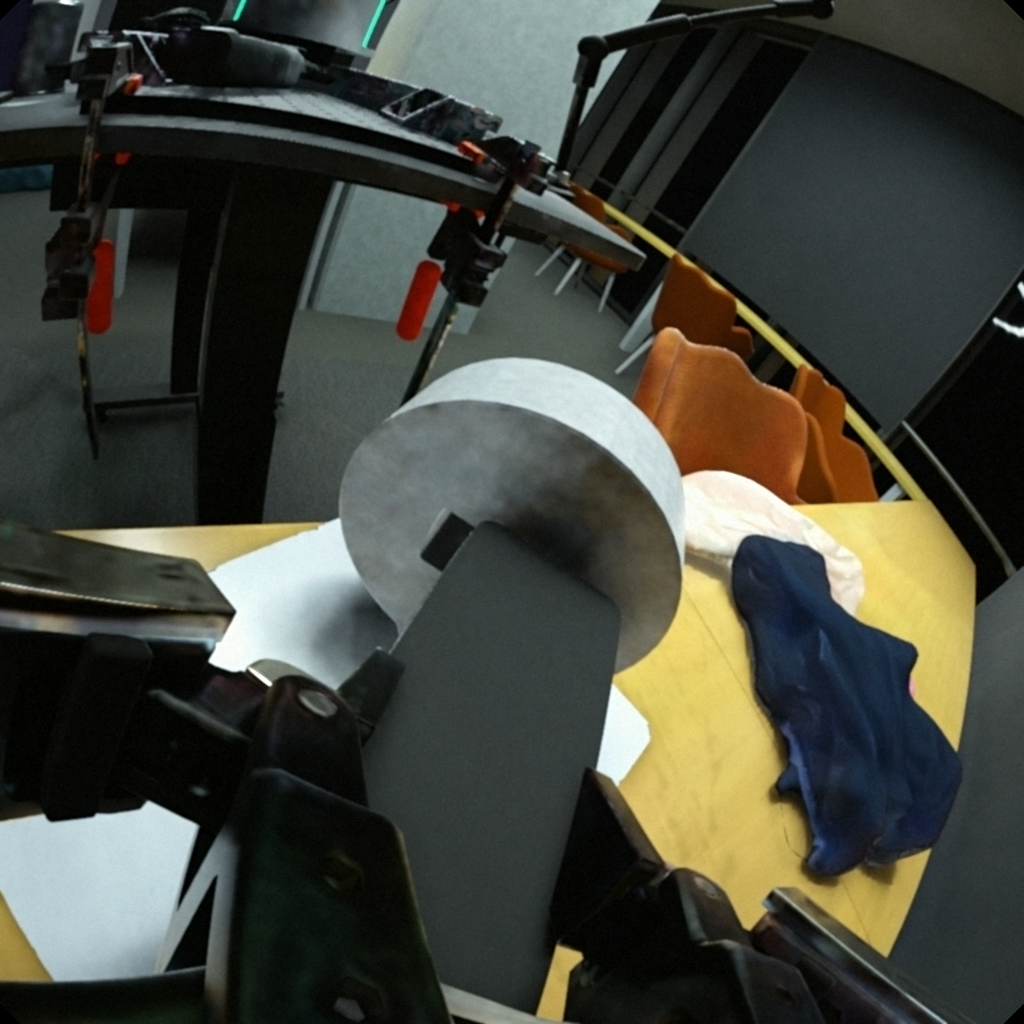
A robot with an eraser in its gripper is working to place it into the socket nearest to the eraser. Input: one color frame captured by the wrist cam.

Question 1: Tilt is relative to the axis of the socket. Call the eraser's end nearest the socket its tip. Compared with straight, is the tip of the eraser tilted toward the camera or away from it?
The tip is tilted 7° away from the camera.

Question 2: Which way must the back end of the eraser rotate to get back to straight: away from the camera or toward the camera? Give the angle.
Away from the camera, 7°

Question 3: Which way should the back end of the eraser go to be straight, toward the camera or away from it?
Away from the camera, by 7°.

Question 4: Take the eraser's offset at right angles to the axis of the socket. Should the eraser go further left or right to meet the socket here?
left

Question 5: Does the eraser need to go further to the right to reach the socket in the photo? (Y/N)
N

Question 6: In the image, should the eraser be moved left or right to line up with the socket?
Left

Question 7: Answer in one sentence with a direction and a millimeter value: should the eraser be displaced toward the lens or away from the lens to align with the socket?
It should be displaced 13 mm away from the lens.
